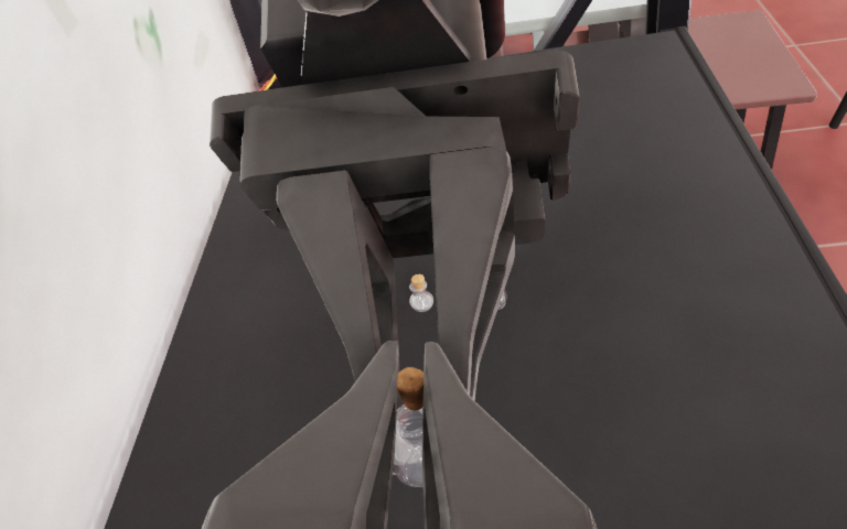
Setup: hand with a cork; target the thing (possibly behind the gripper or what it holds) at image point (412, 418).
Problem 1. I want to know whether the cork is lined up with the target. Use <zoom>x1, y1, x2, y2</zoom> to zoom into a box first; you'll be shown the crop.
<zoom>350, 340, 470, 460</zoom>
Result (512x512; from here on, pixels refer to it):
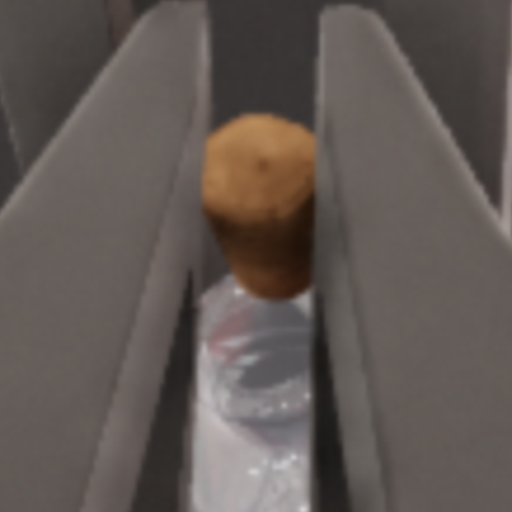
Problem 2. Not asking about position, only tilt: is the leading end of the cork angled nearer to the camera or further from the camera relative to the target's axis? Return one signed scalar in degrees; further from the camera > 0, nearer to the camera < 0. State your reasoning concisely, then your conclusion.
If it were straight, the cork would be seen about 37° from end-on
It's seen about 37° from end-on
Its back end leans 37 - 37 = 0°
So: 0
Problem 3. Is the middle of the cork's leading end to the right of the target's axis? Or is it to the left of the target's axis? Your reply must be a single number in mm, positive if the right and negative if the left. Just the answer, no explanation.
1.9
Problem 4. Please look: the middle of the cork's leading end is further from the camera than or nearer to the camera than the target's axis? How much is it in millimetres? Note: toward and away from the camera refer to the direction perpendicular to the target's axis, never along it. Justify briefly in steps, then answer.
Leading end at (282, 270), target at (266, 333)
Gap along the axis ≈ 1.9 mm
Pushed straight in, it lands at (287, 289)
Its miss has a component of 36.0 px further from the camera
Scale that way ≈ 14.23 px/mm
Offset = 36.0 / 14.23 = 2.5 mm
So: Further, 2.5 mm
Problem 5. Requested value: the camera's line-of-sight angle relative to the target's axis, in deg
36°
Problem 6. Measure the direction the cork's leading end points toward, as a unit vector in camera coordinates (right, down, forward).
[0.15, 0.73, 0.67]
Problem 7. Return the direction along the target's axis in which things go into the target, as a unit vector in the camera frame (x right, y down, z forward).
[0.16, 0.72, 0.67]
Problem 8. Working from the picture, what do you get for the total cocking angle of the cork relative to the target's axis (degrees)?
1°
